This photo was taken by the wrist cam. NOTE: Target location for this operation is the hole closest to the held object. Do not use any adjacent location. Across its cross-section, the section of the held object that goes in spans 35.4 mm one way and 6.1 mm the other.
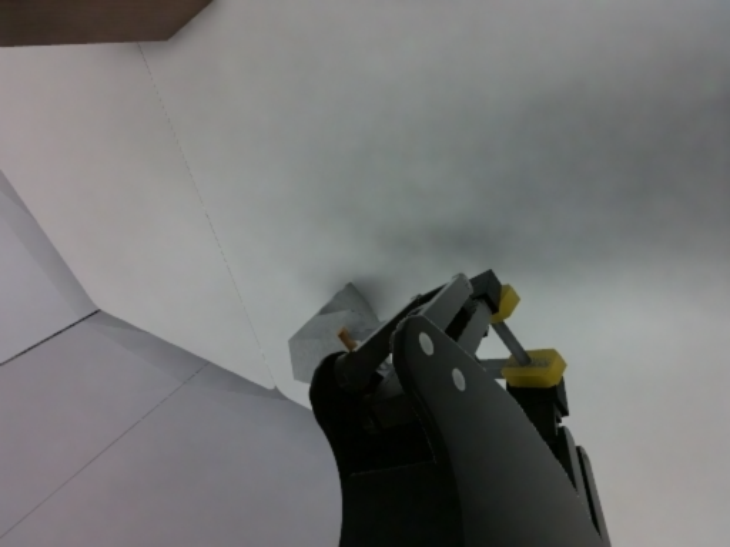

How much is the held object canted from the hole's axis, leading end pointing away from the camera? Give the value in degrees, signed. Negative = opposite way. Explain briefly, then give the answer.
If it were straight, the held object would be seen about 31° from end-on
It's seen about 29° from end-on
Its rear end leans 31 - 29 = 2° closer to the camera, so its leading end points farther from the camera
So: 2
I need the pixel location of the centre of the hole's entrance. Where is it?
(357, 353)
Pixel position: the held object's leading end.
(362, 353)
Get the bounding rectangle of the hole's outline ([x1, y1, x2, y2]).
[337, 328, 377, 378]
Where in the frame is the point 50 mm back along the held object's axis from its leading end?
(409, 348)
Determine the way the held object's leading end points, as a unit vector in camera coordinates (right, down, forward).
[-0.48, 0.25, 0.84]
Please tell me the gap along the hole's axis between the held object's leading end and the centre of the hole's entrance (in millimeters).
2.8 mm
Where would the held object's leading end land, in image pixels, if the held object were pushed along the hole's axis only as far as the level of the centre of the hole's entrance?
(360, 353)
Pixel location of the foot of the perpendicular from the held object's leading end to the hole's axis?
(360, 353)
